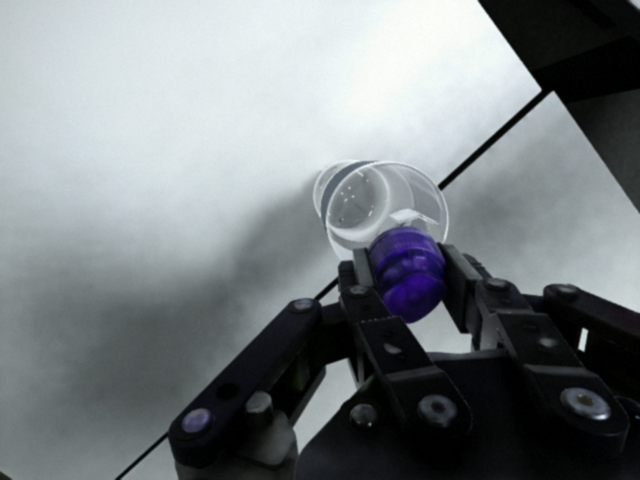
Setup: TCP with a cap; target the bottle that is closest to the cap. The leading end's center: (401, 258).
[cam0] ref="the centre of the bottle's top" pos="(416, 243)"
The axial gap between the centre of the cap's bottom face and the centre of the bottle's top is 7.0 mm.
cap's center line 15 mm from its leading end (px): (408, 278)
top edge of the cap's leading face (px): (405, 225)
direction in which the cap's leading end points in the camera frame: [0.01, -0.49, 0.87]
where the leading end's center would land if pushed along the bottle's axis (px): (397, 254)
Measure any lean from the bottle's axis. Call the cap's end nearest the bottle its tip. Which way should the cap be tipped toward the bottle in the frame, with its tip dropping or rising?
dropping
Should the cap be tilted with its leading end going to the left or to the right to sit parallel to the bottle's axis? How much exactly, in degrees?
left, 4 degrees
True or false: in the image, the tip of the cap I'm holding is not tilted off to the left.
True
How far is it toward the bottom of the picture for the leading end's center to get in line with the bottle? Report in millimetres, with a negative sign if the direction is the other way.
-4.9
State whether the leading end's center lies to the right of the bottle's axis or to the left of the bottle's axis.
left
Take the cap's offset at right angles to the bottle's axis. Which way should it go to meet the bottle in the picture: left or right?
Right
